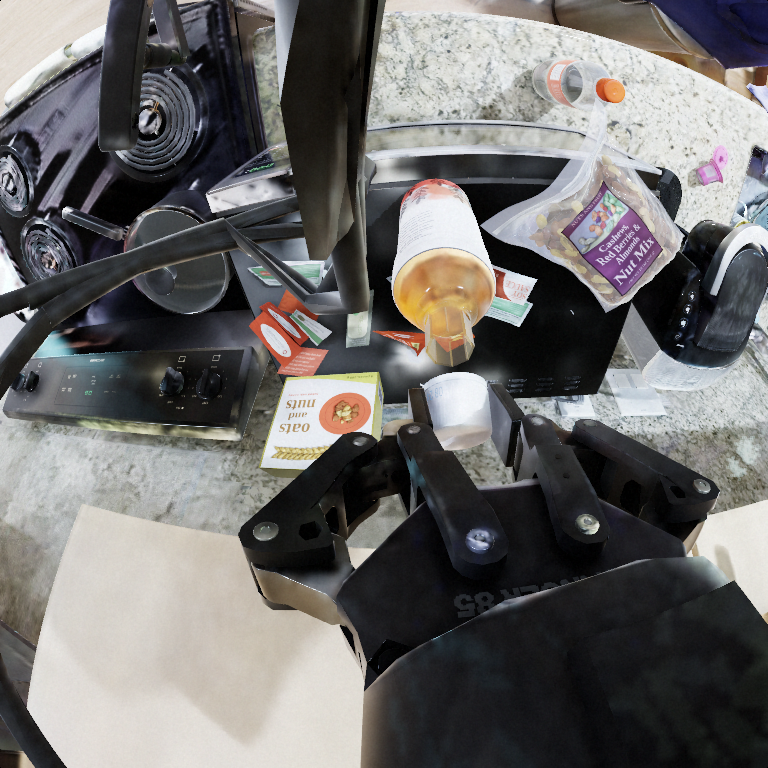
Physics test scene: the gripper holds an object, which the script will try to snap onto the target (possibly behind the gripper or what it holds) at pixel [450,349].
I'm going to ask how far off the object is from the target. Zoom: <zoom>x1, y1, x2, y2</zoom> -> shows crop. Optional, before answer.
<zoom>350, 290, 520, 460</zoom>
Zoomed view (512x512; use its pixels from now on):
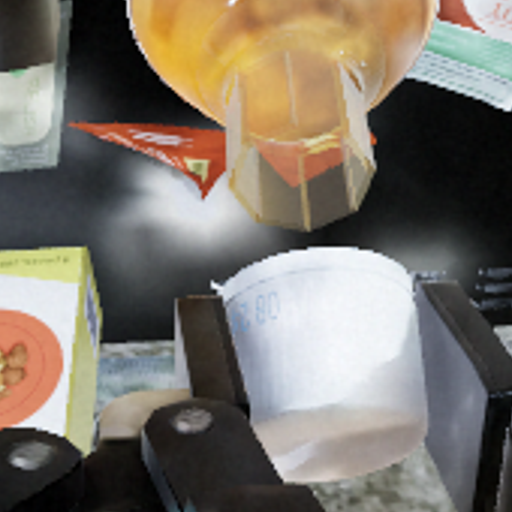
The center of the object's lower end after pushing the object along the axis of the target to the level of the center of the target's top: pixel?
[299, 176]
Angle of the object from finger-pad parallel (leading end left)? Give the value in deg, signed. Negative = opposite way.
-1
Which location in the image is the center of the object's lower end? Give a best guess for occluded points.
[314, 301]
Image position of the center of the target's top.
[301, 179]
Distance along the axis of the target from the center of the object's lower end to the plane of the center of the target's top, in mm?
29 mm
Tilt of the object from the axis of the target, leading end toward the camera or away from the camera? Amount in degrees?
Toward, 12°
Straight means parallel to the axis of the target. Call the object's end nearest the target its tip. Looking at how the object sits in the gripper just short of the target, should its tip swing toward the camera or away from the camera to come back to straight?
Its tip should swing 12° away from the camera.
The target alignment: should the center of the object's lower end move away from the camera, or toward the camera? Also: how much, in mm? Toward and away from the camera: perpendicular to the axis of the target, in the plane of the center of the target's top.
Away, 1 mm
